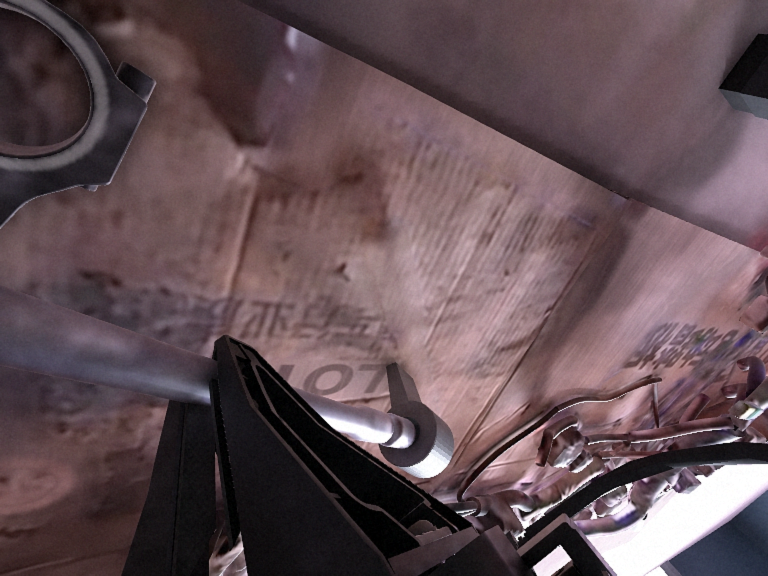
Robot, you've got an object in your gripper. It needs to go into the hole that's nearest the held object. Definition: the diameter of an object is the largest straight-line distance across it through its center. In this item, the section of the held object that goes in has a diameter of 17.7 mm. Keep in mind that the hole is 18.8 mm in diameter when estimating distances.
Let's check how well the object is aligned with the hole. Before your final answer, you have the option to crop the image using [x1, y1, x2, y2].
[350, 370, 450, 470]
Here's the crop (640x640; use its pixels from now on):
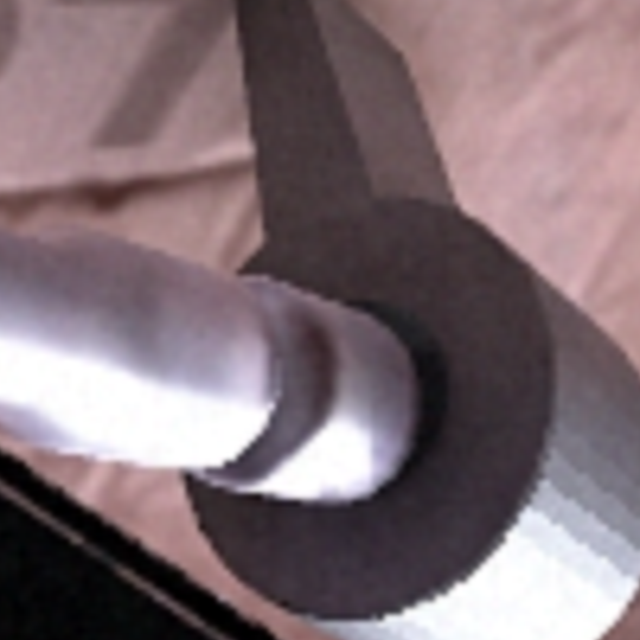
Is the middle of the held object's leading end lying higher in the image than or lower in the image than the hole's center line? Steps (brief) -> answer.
Leading end at (335, 404), hole at (359, 396)
Gap along the axis ≈ 3.3 mm
Pushed straight in, it lands at (349, 414)
Its miss has a component of 21.0 px down in the image
Scale that way ≈ 10.6 px/mm
Offset = 21.0 / 10.6 = 2.0 mm
So: lower
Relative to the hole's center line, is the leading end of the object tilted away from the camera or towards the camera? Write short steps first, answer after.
Leading end at (335, 404)
50 mm back along its center line: (147, 353)
If it were straight, that would be at (77, 225)
The difference has a component of 117.0 px towards the camera
At about 10.02 px/mm, that's 117.0 / 10.02 = 11.7 mm
Its tail end leans asin(11.7 / 50) = 14° that way, so its leading end points away from the camera
So: away
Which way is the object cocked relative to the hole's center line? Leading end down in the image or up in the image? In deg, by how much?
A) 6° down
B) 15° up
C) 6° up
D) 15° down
C
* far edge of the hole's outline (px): (290, 348)
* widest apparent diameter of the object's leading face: 194 px
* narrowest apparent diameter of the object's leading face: 174 px
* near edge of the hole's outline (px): (432, 447)
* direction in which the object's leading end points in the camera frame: [0.34, 0.39, 0.86]
